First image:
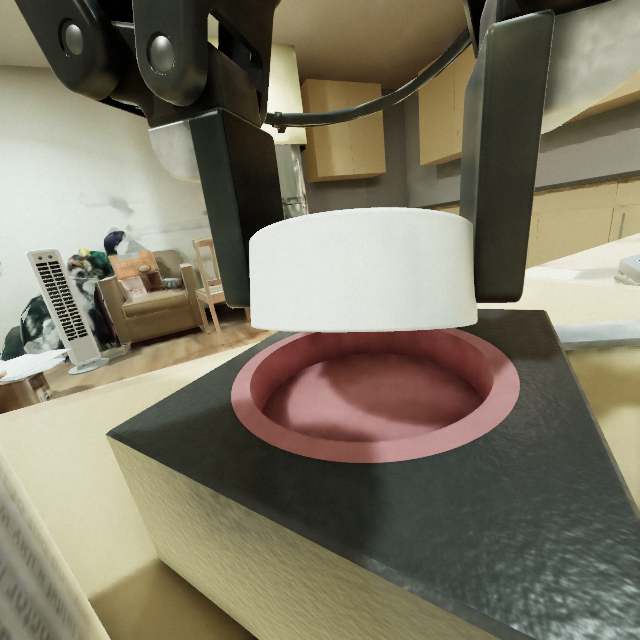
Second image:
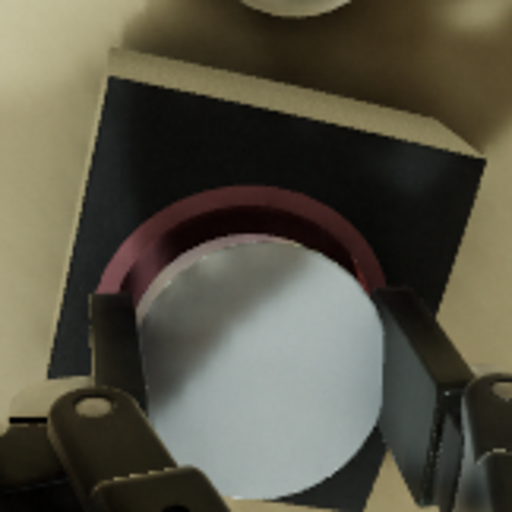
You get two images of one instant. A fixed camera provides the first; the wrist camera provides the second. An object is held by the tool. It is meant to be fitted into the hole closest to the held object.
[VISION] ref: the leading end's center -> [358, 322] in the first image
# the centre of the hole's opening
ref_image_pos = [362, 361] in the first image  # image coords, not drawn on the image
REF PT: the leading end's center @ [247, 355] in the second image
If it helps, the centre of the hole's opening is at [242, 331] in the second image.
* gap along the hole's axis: 9.3 mm
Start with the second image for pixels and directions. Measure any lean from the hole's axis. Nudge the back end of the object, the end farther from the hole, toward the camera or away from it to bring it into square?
Away from it
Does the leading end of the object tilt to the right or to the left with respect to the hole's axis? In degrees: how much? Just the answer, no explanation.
5° left
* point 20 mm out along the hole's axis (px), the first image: [354, 272]
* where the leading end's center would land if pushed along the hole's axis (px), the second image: [242, 333]
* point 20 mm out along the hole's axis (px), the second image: [256, 381]
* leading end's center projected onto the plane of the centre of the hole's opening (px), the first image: [362, 362]
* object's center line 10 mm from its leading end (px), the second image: [256, 366]
